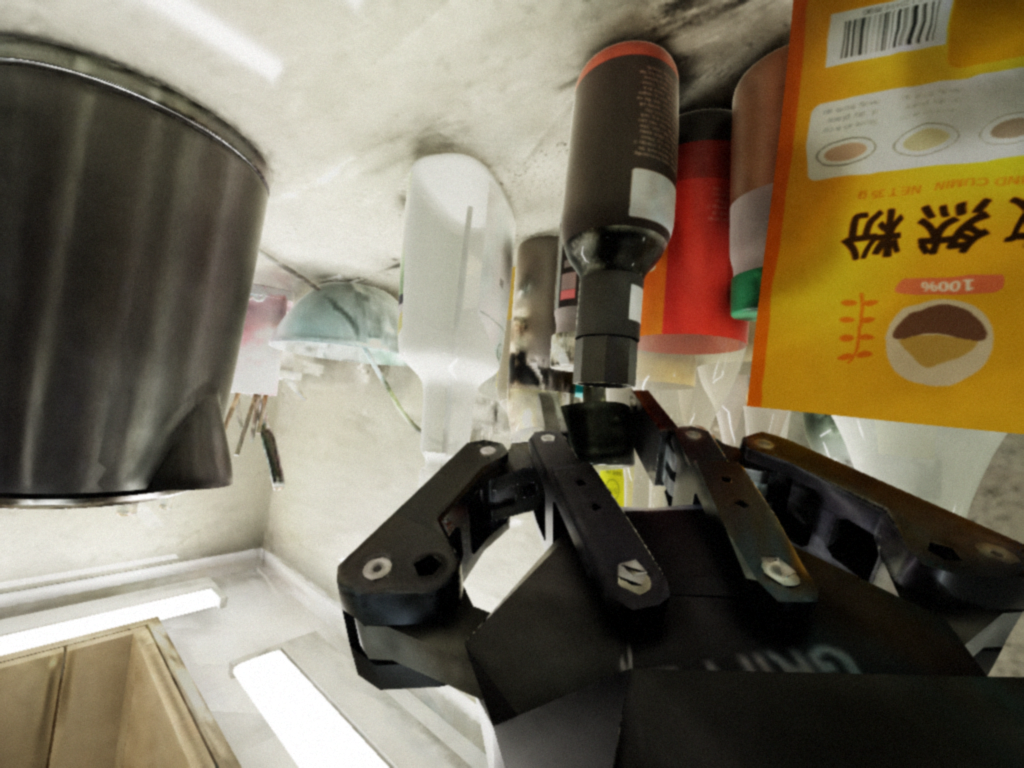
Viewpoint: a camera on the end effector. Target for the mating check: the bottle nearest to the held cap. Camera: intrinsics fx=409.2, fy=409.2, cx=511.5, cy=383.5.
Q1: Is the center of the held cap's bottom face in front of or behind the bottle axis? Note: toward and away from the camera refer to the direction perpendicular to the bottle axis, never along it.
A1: in front
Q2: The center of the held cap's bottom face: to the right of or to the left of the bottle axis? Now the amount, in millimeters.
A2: left, 5.3 mm
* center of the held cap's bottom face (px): [589, 410]
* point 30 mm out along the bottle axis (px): [599, 449]
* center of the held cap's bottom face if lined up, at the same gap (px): [601, 411]
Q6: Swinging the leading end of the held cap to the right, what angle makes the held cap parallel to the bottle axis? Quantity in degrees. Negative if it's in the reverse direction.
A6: 8
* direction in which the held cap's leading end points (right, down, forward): [-0.03, -0.96, 0.27]
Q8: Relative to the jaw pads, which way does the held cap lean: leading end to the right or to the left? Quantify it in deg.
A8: left, 1°
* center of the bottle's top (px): [603, 385]
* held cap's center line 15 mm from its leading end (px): [592, 445]
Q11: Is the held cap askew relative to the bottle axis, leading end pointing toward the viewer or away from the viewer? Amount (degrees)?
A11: away, 10°
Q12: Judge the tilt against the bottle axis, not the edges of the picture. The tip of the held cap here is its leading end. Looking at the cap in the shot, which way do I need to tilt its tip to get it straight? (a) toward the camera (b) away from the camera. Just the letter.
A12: a
